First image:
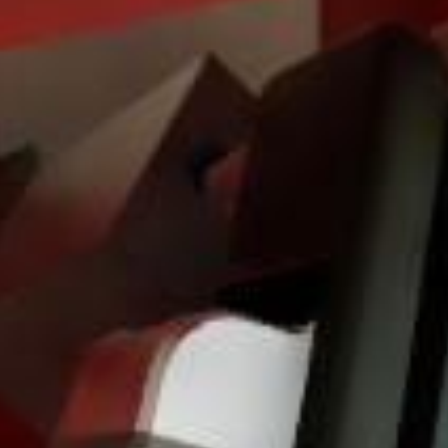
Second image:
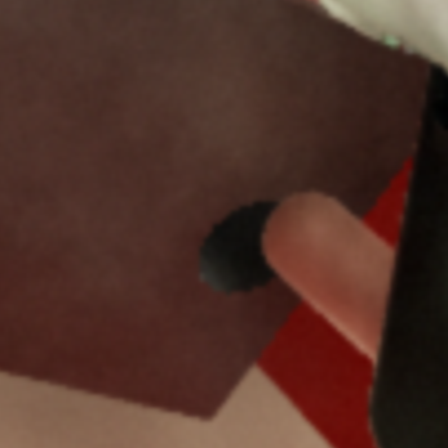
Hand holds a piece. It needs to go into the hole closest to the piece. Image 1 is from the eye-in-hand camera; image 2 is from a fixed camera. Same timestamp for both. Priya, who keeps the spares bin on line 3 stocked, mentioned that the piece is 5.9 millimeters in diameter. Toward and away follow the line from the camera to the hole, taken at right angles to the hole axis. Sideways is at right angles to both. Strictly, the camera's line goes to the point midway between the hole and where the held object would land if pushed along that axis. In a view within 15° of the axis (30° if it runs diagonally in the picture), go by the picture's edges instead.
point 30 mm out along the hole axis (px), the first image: (418, 49)
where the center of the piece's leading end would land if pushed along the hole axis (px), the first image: (207, 200)
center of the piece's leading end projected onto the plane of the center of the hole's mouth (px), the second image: (273, 199)
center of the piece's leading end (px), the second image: (288, 221)
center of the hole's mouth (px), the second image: (251, 247)
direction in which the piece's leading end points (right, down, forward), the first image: [-0.55, 0.31, 0.77]
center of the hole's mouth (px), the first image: (213, 171)

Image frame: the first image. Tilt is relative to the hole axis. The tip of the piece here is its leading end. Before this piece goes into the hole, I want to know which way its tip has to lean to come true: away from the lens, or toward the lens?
Toward the lens

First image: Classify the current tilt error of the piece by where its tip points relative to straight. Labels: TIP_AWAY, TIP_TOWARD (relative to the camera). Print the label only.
TIP_AWAY
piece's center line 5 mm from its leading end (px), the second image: (334, 261)
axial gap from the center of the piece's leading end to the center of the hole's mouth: 2 mm

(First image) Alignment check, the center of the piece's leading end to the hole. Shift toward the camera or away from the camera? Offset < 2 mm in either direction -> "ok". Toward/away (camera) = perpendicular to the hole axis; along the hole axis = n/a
away

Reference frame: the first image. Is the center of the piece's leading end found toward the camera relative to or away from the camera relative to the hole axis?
toward
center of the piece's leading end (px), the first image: (221, 193)
